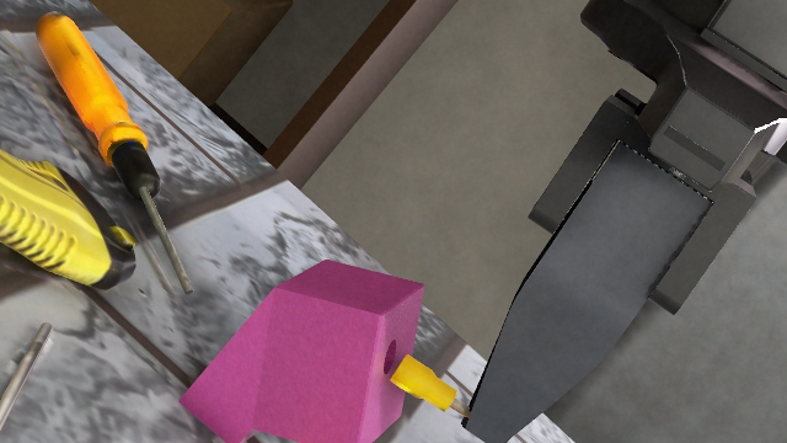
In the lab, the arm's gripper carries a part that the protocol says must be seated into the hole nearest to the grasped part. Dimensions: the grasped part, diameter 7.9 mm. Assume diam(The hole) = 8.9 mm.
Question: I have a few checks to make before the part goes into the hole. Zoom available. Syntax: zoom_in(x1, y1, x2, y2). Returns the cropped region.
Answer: zoom_in(330, 290, 480, 440)
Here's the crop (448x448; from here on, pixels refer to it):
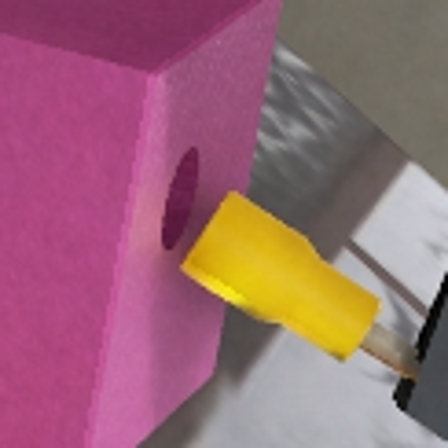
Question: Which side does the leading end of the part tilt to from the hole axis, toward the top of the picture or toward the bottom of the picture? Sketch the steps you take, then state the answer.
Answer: Leading end at [205, 229]
20 mm back along its center line: [407, 361]
If it were straight, that would be at [433, 290]
The difference has a component of 75.6 px toward the bottom of the picture
At about 12.15 px/mm, that's 75.6 / 12.15 = 6.2 mm
Its tail end leans asin(6.2 / 20) = 18° that way, so its leading end points toward the top of the picture
Final answer: Up
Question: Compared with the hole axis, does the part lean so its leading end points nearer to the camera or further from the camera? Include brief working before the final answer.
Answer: If it were straight, the part would be seen about 76° from end-on
It's seen about 90° from end-on
Its tail end leans 90 - 76 = 14° further from the camera, so its leading end points nearer to the camera
Final answer: Nearer
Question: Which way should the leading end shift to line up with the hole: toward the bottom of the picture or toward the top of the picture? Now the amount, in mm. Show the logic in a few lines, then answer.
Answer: Leading end at [205, 229], hole at [180, 198]
Gap along the axis ≈ 2.7 mm
Pushed straight in, it lands at [174, 220]
Its miss has a component of 22.8 px toward the bottom of the picture
Scale that way ≈ 12.03 px/mm
Offset = 22.8 / 12.03 = 1.9 mm
Final answer: 1.9 mm up
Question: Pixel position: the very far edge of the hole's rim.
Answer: [193, 202]
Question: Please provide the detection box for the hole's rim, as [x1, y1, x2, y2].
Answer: [161, 147, 199, 250]
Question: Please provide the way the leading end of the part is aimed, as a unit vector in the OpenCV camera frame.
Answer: [-0.84, -0.54, 0.05]
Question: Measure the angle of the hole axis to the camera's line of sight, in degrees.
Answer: 76
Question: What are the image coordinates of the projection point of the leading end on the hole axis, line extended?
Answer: [210, 207]
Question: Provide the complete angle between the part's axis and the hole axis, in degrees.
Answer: 23
